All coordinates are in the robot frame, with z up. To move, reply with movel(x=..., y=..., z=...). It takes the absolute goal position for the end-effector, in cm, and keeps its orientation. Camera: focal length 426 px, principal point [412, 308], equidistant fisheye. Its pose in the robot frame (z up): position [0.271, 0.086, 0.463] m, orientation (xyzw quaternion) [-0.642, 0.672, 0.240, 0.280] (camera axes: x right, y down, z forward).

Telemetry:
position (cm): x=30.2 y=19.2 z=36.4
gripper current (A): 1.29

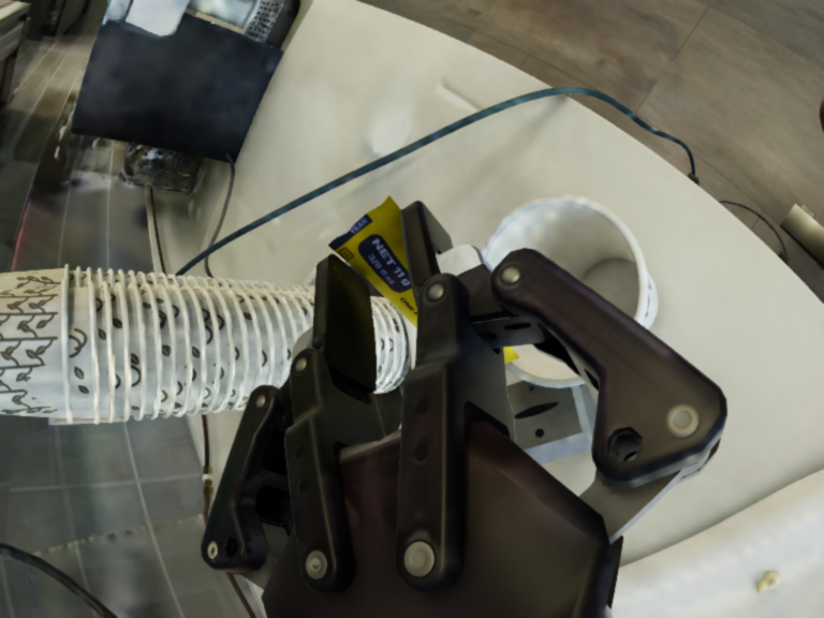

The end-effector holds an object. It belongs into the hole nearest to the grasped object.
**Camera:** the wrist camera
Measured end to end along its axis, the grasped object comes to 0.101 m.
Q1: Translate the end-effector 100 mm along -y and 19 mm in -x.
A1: movel(x=28.3, y=9.2, z=36.4)

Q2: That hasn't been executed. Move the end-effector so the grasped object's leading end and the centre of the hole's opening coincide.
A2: movel(x=27.2, y=19.9, z=30.4)
